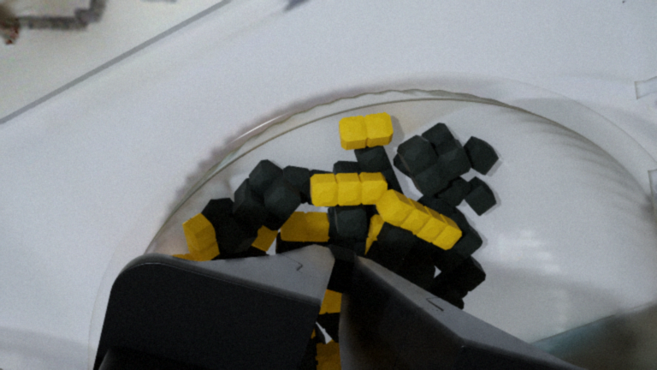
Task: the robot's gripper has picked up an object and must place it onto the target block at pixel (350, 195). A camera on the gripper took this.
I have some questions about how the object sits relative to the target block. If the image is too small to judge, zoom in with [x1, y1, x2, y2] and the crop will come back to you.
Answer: [180, 80, 430, 330]
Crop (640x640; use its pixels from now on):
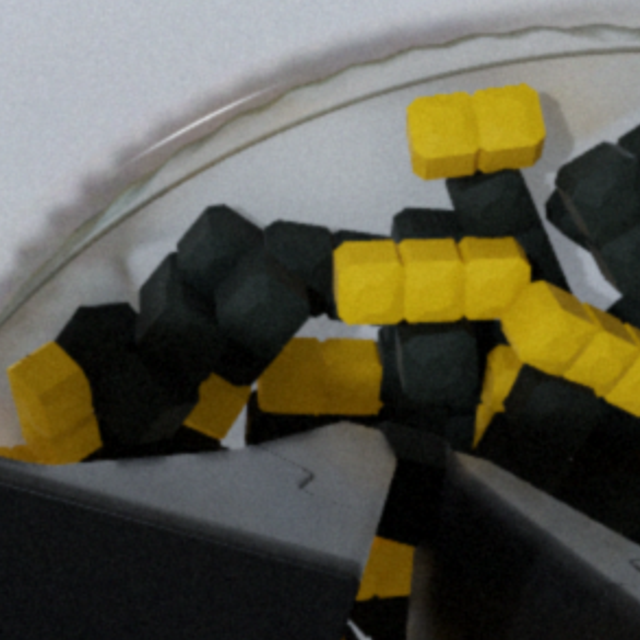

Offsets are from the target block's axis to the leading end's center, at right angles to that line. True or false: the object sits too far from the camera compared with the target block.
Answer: False

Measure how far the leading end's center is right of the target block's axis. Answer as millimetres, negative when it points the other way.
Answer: -7.7

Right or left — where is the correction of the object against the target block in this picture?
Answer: Right

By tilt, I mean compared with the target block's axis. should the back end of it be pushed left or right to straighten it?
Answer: right

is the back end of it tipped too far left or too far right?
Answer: left

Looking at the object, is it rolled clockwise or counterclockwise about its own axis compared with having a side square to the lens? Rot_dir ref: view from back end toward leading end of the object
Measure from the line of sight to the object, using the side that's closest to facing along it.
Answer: Clockwise

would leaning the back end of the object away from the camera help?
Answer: yes

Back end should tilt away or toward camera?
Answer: away

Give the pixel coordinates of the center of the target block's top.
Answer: (435, 295)

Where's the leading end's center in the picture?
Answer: (401, 467)

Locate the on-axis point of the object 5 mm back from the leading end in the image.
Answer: (401, 492)

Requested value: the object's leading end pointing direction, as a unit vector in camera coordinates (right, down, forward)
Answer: [0.02, -0.37, 0.93]

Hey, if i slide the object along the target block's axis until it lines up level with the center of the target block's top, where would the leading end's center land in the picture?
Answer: (362, 297)

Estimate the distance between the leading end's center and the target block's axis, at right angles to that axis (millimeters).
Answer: 8.0 mm
